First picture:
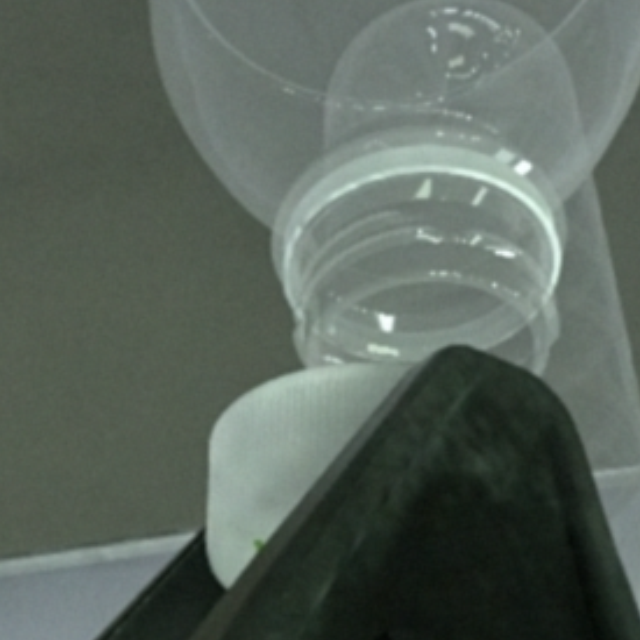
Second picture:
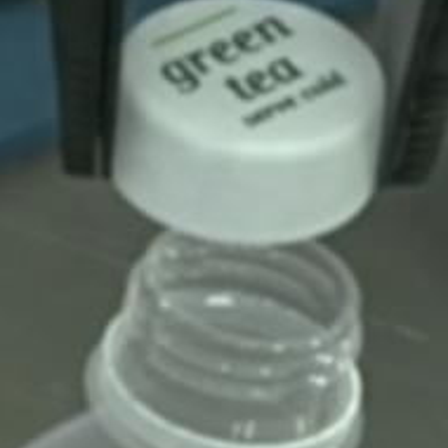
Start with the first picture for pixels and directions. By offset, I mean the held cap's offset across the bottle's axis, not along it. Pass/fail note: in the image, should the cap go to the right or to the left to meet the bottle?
To the right
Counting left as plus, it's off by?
6.3 mm
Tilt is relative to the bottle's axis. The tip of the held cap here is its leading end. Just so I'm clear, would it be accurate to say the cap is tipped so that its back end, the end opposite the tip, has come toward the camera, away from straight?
No
